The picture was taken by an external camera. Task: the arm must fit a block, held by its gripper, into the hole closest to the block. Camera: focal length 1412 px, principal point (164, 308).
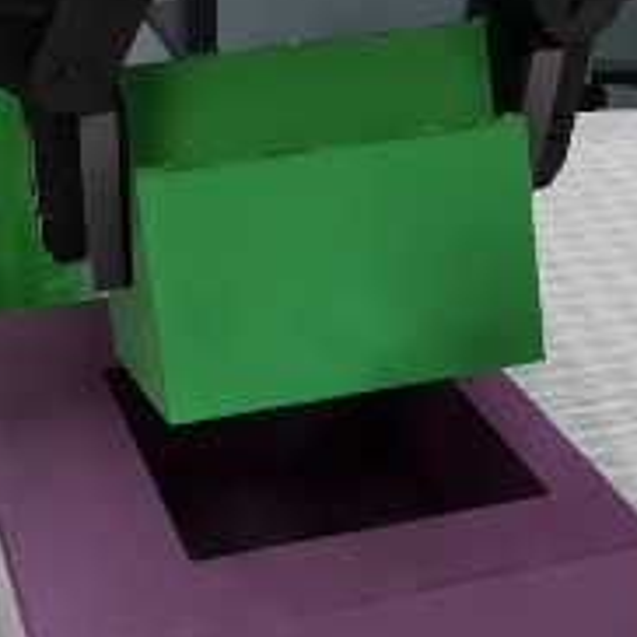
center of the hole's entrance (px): (310, 427)
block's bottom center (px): (310, 357)
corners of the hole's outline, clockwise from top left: (101, 369), (402, 322), (551, 494), (190, 562)
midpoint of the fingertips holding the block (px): (296, 217)
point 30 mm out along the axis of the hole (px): (317, 278)
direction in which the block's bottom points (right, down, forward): [0.13, 0.98, 0.17]
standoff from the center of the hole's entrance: 14.4 mm
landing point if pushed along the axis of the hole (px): (307, 426)
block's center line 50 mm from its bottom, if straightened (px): (323, 82)
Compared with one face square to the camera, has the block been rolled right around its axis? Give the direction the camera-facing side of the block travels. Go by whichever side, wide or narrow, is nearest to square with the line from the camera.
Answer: yes
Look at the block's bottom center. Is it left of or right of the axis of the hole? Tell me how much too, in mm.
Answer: left, 0.6 mm
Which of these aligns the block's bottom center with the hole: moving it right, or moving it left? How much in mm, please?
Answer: right, 0.6 mm
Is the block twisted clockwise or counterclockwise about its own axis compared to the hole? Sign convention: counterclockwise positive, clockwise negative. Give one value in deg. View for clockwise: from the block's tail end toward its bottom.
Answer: -5
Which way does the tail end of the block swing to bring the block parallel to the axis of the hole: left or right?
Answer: right
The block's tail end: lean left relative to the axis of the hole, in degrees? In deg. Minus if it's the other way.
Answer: 9
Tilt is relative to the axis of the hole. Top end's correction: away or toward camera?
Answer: toward
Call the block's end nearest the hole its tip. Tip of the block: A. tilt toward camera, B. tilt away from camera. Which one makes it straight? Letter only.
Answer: B
